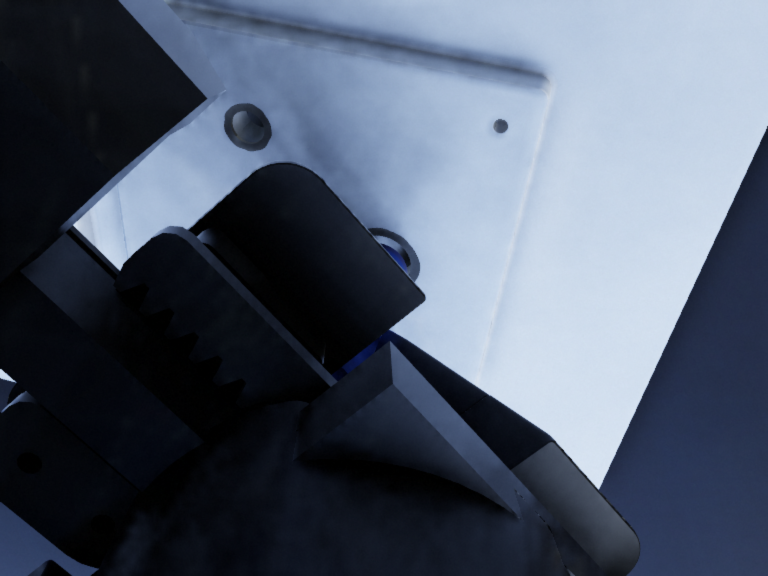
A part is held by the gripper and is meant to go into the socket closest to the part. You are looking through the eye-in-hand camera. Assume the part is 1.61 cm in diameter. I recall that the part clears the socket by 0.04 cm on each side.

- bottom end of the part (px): (378, 268)
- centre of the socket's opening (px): (379, 262)
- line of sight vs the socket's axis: 37.7°
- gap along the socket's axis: 3 mm
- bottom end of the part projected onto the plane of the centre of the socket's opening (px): (381, 261)

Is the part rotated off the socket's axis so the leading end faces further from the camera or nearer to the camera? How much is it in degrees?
3.2° further

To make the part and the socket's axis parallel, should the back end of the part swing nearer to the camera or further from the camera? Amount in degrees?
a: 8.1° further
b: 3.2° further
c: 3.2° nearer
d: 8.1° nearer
b

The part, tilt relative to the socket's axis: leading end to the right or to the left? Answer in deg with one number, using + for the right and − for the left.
2.1

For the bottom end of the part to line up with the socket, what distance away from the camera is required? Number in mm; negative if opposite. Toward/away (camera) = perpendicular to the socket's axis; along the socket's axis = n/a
1
